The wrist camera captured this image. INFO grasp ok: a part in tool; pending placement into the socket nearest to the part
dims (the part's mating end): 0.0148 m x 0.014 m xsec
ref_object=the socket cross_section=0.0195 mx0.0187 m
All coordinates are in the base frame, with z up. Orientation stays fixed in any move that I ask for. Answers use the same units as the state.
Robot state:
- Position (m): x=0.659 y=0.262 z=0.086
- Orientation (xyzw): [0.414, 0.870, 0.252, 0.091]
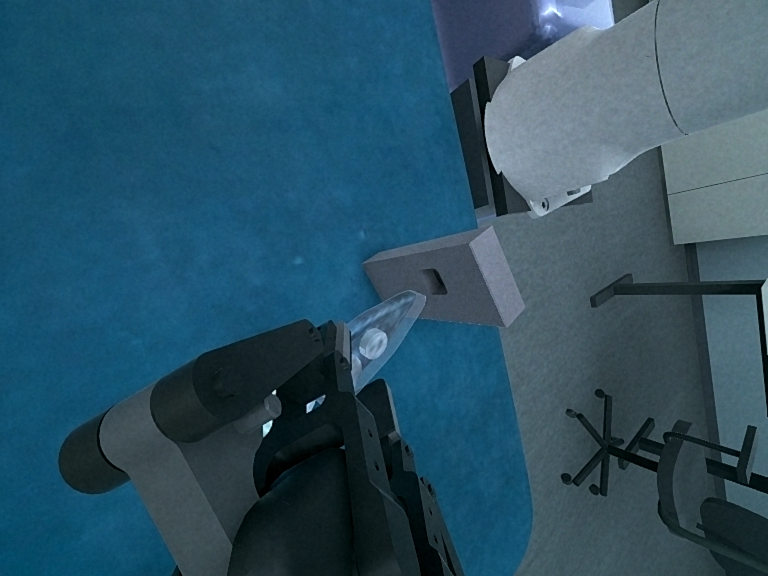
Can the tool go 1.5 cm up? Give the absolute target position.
x=0.659 y=0.262 z=0.101

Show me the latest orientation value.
[0.414, 0.870, 0.252, 0.091]
